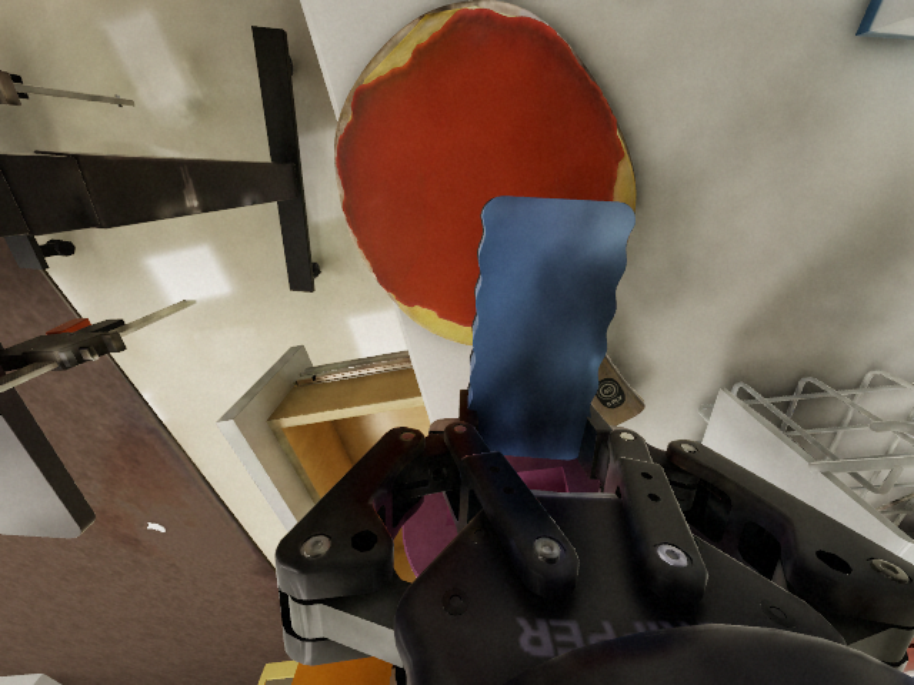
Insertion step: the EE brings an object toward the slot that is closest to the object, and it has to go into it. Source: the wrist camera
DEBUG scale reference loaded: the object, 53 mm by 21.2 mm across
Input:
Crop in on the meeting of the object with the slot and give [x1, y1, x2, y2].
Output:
[210, 80, 710, 580]
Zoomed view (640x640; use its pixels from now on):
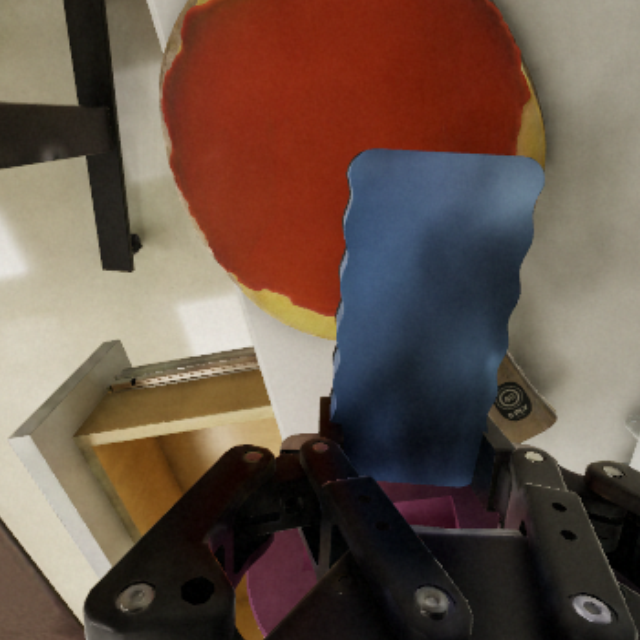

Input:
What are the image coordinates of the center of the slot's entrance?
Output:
(379, 532)

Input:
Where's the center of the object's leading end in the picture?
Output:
(396, 465)

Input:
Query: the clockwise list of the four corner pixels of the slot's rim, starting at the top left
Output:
(306, 513), (451, 495), (468, 554), (300, 571)

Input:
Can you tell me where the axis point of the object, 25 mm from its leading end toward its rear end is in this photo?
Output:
(405, 406)

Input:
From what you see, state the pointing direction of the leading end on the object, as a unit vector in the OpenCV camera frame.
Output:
[-0.05, 0.93, 0.36]

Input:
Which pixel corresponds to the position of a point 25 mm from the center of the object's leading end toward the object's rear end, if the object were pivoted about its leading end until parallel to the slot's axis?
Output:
(385, 411)

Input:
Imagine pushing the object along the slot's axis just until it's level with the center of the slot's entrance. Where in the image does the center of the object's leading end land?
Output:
(402, 494)

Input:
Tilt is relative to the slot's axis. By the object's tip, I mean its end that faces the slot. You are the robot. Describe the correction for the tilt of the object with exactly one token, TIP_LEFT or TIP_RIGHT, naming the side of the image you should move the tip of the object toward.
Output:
TIP_RIGHT

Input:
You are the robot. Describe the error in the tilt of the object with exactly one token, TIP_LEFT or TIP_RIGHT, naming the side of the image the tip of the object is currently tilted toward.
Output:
TIP_LEFT

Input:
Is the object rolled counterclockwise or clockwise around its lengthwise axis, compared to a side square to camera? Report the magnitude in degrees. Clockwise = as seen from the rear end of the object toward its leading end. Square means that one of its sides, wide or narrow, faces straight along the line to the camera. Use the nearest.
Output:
12° counterclockwise

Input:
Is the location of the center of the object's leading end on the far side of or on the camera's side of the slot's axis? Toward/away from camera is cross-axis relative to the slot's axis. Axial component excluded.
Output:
far side

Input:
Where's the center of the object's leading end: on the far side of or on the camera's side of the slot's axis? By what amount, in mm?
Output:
14.4 mm to the far side

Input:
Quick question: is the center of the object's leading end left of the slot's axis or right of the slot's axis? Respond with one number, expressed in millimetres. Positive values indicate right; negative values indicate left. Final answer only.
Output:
11.6

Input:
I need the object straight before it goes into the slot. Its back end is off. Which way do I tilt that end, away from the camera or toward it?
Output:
Toward the camera.

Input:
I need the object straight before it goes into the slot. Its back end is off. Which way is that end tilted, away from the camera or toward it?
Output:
Away from the camera.
